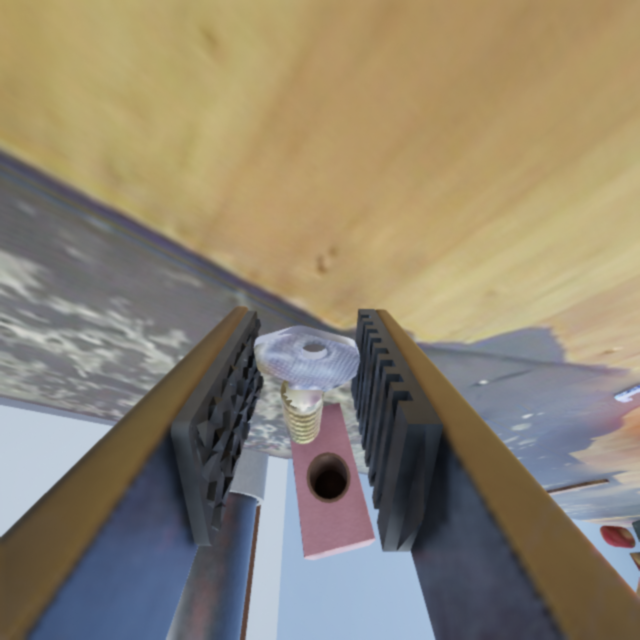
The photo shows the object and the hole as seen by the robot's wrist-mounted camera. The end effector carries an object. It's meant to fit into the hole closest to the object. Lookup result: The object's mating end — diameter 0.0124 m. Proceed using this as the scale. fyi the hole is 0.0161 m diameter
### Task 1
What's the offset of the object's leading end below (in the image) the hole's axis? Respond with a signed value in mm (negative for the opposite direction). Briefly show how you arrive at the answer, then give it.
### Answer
Leading end at [302, 426], hole at [328, 476]
Gap along the axis ≈ 33.6 mm
Pushed straight in, it lands at [311, 455]
Its miss has a component of 21.0 px toward the top of the picture
Scale that way ≈ 2.55 px/mm
Offset = 21.0 / 2.55 = 8.2 mm
Answer: -8.2
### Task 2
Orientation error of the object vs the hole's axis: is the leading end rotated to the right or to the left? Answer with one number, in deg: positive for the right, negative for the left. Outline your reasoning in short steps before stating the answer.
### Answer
Leading end at [302, 426]
50 mm back along its center line: [302, 341]
If it were straight, that would be at [274, 338]
The difference has a component of 28.0 px to the right
At about 4.64 px/mm, that's 28.0 / 4.64 = 6.0 mm
Its rear end leans asin(6.0 / 50) = 7° that way, so its leading end points to the left
Answer: -7
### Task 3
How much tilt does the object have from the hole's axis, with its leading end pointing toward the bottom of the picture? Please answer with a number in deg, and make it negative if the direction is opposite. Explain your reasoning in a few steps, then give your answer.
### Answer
Leading end at [302, 426]
50 mm back along its center line: [302, 341]
If it were straight, that would be at [274, 338]
The difference has a component of 2.6 px toward the bottom of the picture
At about 3.71 px/mm, that's 2.6 / 3.71 = 0.7 mm
Its rear end leans asin(0.7 / 50) = 1° that way, so its leading end points toward the top of the picture
Answer: -1
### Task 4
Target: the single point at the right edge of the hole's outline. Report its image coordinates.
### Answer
[347, 475]
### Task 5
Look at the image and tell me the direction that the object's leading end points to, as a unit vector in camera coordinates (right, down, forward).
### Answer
[-0.05, 0.66, 0.75]
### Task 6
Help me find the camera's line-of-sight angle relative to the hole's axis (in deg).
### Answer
12°
